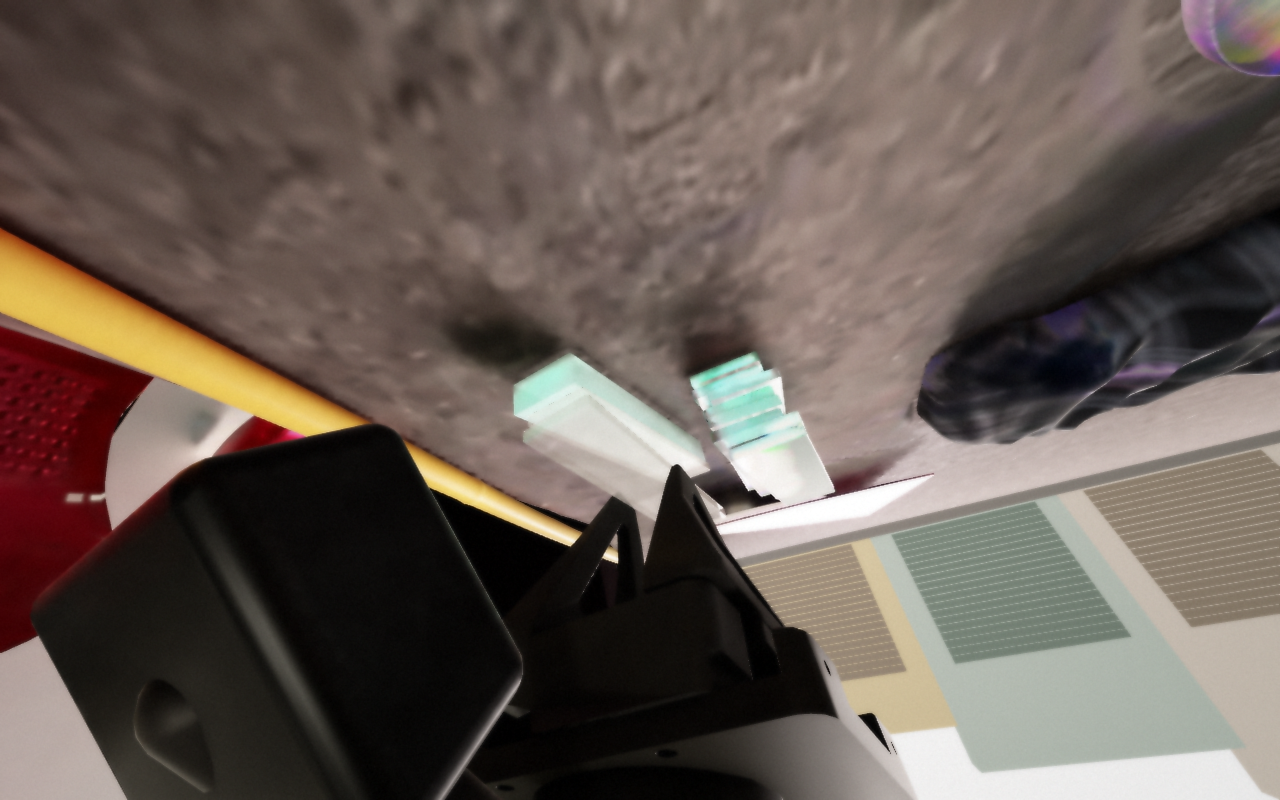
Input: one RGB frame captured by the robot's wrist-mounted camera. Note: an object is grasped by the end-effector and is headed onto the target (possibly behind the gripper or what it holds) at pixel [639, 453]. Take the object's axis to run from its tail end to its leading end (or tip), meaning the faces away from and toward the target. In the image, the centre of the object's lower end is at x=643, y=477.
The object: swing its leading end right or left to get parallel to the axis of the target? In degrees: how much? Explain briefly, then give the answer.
Leading end at x=643, y=477
10 mm back along its center line: x=647, y=497
If it were straight, that would be at x=648, y=499
The difference has a component of 0.1 px left
At about 2.32 px/mm, that's 0.1 / 2.32 = 0.0 mm
Its tail end leans asin(0.0 / 10) = 0° that way
Answer: 0°

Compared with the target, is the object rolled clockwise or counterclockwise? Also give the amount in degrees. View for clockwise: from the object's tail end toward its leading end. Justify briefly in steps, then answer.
Across its leading end, its midline runs from x=617, y=490 to x=671, y=464
Matched to the target, that would run from x=617, y=490 to x=671, y=463
So it's rolled about 1° clockwise
Answer: Clockwise, 1°

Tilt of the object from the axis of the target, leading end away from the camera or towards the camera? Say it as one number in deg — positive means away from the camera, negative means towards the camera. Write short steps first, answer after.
If it were straight, the object would be seen about 71° from end-on
It's seen about 59° from end-on
Its tail end leans 71 - 59 = 12° towards the camera, so its leading end points away from the camera
Answer: 12

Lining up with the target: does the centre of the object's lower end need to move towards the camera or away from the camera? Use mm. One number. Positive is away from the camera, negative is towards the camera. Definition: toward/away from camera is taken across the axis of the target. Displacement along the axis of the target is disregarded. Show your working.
Leading end at x=643, y=477, target at x=639, y=453
Gap along the axis ≈ 15.5 mm
Pushed straight on, it lands at x=638, y=446
Its miss has a component of 7.4 px towards the camera
Scale that way ≈ 0.84 px/mm
Offset = 7.4 / 0.84 = 8.8 mm
Answer: 8.8

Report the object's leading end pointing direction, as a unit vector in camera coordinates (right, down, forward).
[-0.15, -0.72, 0.68]

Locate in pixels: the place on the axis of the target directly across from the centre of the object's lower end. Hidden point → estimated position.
x=644, y=483
